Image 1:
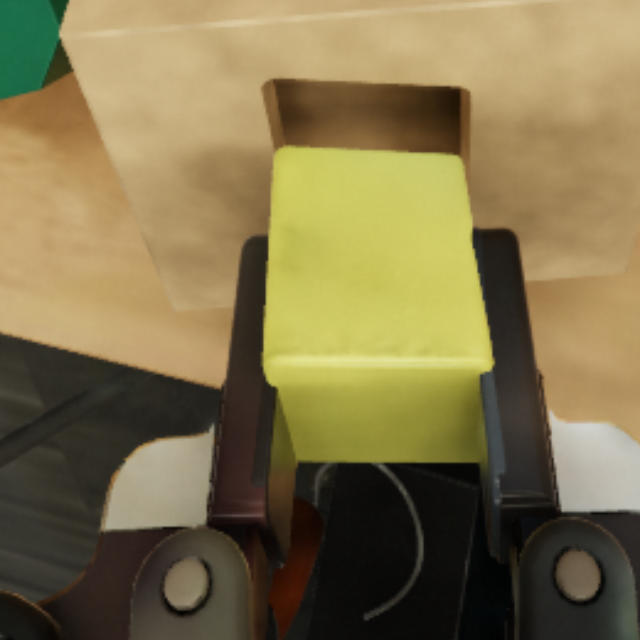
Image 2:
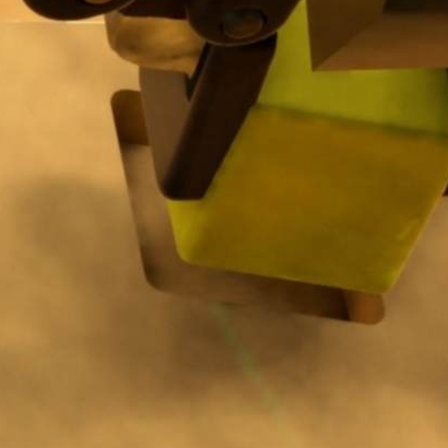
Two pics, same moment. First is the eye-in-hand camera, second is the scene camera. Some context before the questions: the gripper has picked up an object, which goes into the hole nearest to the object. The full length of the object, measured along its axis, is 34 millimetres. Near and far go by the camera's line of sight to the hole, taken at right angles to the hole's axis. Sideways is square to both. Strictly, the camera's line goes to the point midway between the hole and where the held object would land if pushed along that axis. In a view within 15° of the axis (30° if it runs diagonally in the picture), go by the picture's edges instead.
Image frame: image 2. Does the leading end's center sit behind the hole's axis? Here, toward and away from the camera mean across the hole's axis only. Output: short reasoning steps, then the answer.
Image 2: leading end at (266, 190), hole at (246, 205)
Image 1: leading end at (374, 206), hole at (373, 151)
Let g be the gap along the axis, d the offset away from image 2's camera, and s the offset to the right in image 2
s ≈ 1.4 mm
In image 2 it looks 2.9 mm out along the axis: 0.62 g + 0.78 d = 2.9
In image 1 it looks 8.8 mm out along the axis: 0.77 g - 0.55 d + 0.33 s = 8.8
Solving: g = 8.6 mm, d = -3.1 mm
So: No
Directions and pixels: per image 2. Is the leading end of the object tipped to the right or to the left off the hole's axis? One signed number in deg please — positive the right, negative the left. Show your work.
Leading end at (266, 190)
20 mm back along its center line: (308, 98)
If it were straight, that would be at (310, 99)
The difference has a component of 2.9 px to the left
At about 8.04 px/mm, that's 2.9 / 8.04 = 0.4 mm
Its tail end leans asin(0.4 / 20) = 1° that way, so its leading end points to the right
So: +1
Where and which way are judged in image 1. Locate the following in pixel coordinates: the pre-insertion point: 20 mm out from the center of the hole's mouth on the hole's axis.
(380, 256)
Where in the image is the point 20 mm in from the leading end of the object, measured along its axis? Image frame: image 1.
(379, 321)
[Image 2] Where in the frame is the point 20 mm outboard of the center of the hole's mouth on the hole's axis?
(289, 117)
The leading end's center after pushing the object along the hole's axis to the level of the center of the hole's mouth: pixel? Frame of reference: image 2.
(247, 227)
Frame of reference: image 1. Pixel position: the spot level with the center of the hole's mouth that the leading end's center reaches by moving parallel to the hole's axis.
(371, 164)
